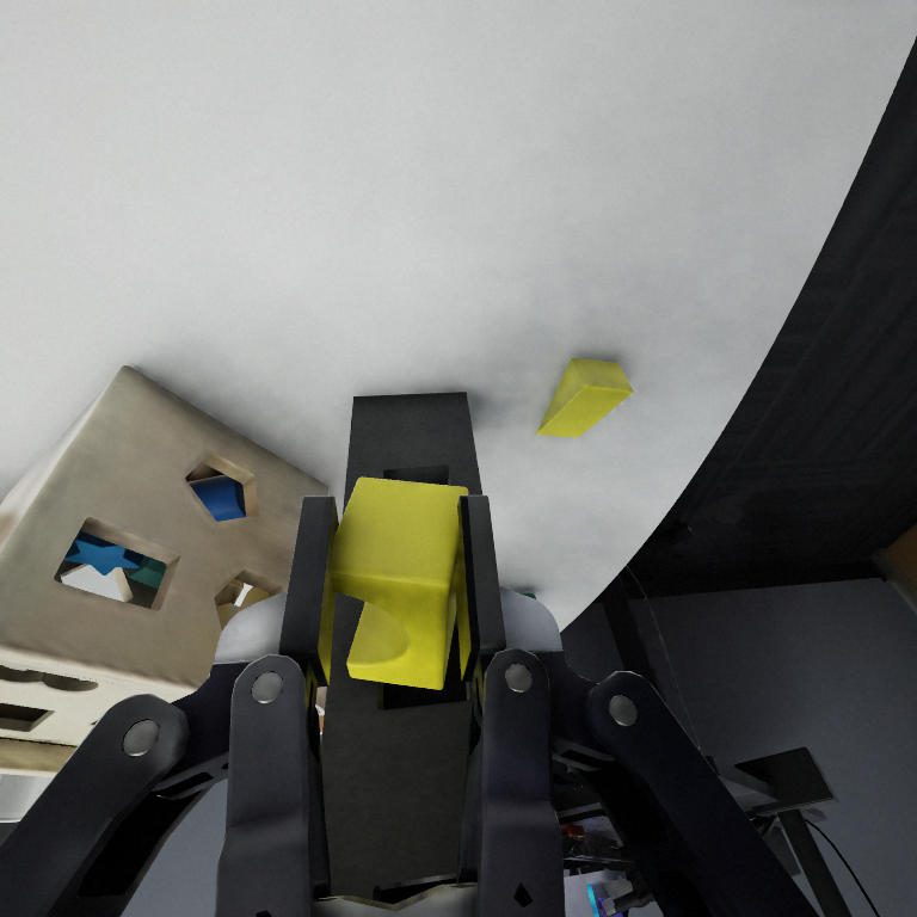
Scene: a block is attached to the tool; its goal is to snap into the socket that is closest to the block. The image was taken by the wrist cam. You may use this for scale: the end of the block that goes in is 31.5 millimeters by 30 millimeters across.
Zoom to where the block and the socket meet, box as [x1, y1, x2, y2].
[220, 490, 500, 770]
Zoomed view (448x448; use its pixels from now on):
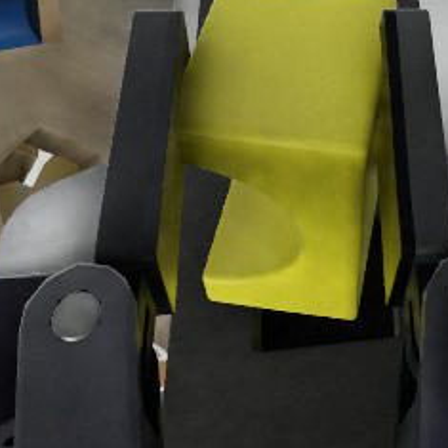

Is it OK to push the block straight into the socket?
No. Roll the block 13.1 degrees anticlockwise, as seen from its rear end. Shift the block 4.8 mm to the right. Then guide it straight in.

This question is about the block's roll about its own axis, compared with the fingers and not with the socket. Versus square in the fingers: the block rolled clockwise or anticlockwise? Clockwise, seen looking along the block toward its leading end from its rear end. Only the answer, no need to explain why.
Clockwise

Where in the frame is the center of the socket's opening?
(325, 266)

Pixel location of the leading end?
(299, 236)

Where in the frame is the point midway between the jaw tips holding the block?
(283, 41)

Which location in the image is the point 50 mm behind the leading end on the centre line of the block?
(287, 94)

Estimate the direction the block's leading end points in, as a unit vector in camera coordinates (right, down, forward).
[-0.03, 0.71, 0.70]

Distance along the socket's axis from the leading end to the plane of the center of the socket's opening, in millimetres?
19.0 mm

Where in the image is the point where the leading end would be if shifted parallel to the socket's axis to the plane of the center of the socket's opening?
(304, 272)

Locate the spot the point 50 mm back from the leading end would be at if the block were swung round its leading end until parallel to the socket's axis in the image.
(281, 102)
